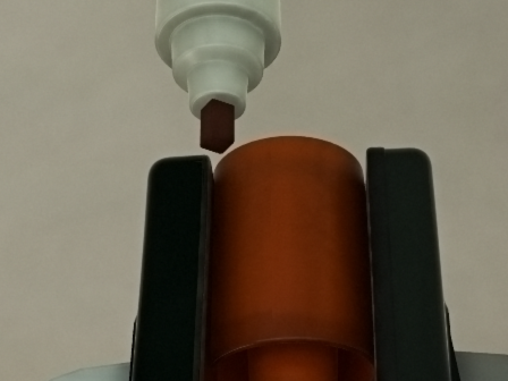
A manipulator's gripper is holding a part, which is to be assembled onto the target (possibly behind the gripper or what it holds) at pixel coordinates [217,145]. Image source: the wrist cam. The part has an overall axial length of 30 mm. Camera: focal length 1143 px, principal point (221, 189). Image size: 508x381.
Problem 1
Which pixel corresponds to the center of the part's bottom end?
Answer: (287, 176)
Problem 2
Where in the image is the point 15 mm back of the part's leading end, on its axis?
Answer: (290, 288)
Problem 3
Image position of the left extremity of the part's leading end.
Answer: (212, 177)
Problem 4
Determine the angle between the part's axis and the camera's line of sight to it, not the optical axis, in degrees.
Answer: 57.6
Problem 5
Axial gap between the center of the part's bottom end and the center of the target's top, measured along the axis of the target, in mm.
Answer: 10.8 mm
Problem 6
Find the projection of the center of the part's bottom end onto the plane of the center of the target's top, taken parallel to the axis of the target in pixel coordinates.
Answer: (285, 104)
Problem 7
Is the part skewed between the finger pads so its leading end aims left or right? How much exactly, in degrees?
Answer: 0.8 degrees left
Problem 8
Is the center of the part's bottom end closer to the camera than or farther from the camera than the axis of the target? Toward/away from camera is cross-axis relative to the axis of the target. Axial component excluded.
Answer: closer
